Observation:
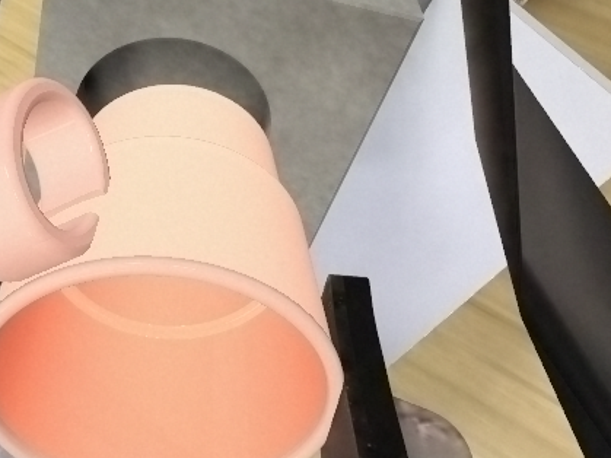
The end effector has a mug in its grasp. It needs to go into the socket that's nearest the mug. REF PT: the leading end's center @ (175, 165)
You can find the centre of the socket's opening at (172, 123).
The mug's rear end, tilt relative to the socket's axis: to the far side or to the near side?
near side
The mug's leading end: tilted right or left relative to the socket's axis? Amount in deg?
left, 1°
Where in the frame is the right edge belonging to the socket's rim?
(269, 135)
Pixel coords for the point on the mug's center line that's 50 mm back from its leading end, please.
(161, 326)
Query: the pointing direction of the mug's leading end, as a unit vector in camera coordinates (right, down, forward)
[0.03, -0.57, 0.82]
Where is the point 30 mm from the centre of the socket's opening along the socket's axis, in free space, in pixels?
(161, 203)
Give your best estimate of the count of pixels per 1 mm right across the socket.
3.9
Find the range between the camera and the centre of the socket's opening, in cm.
18.6 cm
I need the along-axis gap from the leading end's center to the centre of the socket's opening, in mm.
16.6 mm
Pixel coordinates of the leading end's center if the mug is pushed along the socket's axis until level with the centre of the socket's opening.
(180, 124)
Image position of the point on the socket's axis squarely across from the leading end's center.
(166, 165)
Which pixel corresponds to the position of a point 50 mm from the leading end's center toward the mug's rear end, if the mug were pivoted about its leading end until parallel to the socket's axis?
(155, 339)
